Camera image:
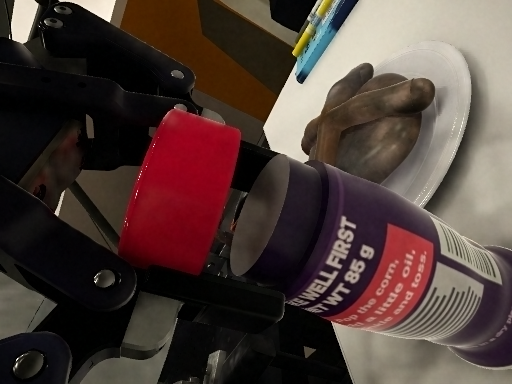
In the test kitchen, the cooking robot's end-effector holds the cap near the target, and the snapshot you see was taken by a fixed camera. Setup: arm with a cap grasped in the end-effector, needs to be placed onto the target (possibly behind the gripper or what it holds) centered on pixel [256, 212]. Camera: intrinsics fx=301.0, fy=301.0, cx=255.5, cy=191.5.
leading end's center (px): [213, 206]
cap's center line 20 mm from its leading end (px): [150, 187]
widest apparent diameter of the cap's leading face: 166 px
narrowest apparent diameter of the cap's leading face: 17 px
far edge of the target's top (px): [242, 207]
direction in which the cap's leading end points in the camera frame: [0.93, 0.30, 0.21]
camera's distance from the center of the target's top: 9.9 cm
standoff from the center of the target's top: 13.8 mm
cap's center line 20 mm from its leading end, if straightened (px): [151, 182]
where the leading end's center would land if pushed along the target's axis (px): [253, 222]
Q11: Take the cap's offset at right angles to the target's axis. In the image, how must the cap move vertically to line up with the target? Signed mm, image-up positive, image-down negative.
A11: +3.3 mm
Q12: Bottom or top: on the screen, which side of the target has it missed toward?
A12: bottom
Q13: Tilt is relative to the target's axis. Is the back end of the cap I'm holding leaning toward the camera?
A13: No.
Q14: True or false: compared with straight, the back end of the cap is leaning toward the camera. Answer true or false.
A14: false
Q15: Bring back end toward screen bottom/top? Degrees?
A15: Toward screen top, 5°
